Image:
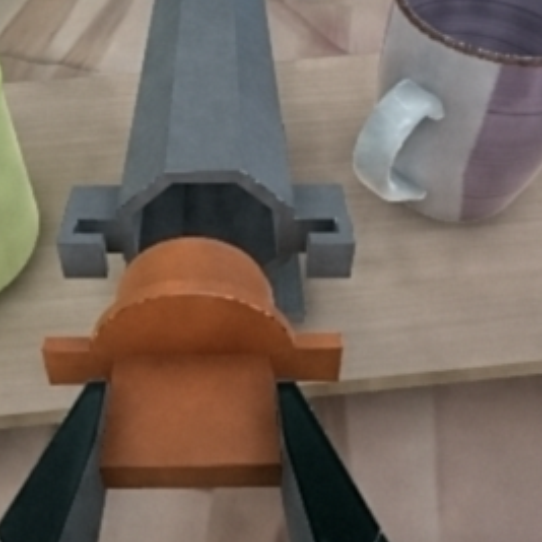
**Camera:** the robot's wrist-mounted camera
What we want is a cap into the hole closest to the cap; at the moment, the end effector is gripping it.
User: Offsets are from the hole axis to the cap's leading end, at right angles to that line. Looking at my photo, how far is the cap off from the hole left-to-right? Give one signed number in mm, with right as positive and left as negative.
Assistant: -3 mm
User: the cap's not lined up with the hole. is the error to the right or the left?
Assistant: to the left
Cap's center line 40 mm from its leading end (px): (191, 446)
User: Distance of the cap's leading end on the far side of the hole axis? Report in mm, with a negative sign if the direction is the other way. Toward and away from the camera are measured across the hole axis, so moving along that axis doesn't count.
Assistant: -3
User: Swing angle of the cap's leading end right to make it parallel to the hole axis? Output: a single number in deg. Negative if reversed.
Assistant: 1
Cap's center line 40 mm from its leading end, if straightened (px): (187, 454)
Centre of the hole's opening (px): (205, 236)
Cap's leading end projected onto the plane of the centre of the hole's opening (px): (195, 229)
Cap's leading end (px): (193, 290)
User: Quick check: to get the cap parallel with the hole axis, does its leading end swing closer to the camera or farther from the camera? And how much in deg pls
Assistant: Closer, 4 degrees
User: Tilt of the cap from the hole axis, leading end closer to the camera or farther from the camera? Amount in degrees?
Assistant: Farther, 4 degrees
